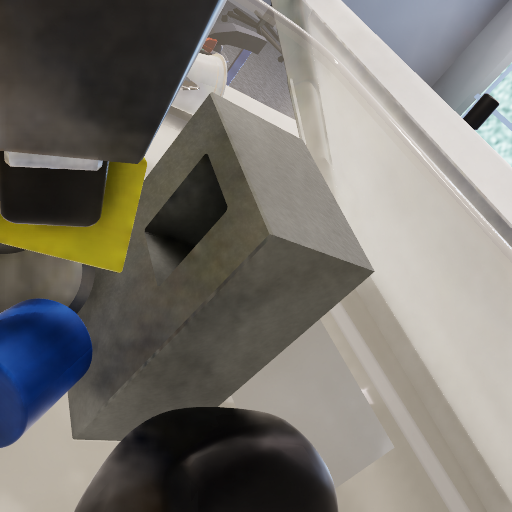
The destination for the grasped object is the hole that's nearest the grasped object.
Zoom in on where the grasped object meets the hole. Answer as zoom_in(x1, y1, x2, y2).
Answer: zoom_in(30, 60, 310, 340)
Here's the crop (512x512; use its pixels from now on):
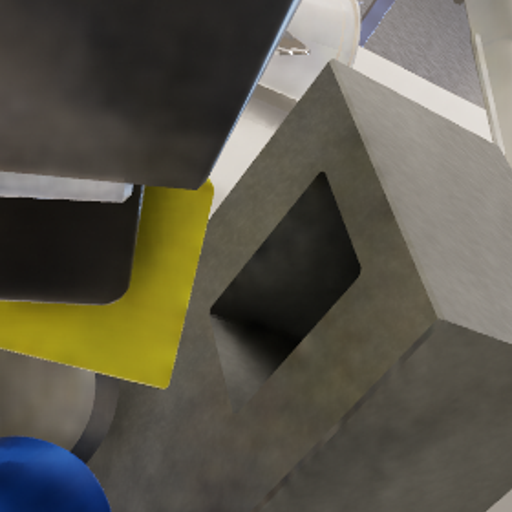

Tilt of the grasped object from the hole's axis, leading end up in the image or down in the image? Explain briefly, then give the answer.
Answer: Leading end at [176, 258]
10 mm back along its center line: [100, 249]
If it were straight, that would be at [108, 235]
The difference has a component of 16.3 px down in the image
At about 7.79 px/mm, that's 16.3 / 7.79 = 2.1 mm
Its rear end leans asin(2.1 / 10) = 12° that way, so its leading end points up in the image
Answer: Up

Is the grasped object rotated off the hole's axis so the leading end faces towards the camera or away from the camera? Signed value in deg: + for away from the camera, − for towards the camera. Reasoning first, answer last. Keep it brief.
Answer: If it were straight, the grasped object would be seen about 64° from end-on
It's seen about 75° from end-on
Its rear end leans 75 - 64 = 11° away from the camera, so its leading end points towards the camera
Answer: -11

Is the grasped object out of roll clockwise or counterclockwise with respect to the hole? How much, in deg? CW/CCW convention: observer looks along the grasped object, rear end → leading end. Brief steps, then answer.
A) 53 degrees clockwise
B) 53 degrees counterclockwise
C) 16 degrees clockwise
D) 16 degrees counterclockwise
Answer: Across its leading end, its midline runs from [155, 353] to [200, 153]
Matched to the hole, that would run from [151, 335] to [206, 169]
So it's rolled about 16° counterclockwise
Answer: D

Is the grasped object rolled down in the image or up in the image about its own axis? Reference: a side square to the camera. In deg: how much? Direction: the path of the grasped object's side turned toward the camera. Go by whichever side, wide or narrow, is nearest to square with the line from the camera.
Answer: Down, 26 degrees

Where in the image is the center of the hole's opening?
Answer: [278, 293]

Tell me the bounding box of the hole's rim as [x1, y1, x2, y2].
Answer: [208, 167, 363, 417]

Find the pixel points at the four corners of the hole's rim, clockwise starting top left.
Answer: [323, 167], [363, 272], [233, 417], [208, 310]

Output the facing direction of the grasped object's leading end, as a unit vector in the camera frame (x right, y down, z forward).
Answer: [0.88, 0.07, 0.47]

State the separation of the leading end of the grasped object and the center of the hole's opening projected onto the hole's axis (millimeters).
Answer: 16.3 mm

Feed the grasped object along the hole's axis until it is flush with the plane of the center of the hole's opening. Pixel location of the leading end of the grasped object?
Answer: [276, 291]

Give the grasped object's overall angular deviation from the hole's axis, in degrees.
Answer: 16 degrees
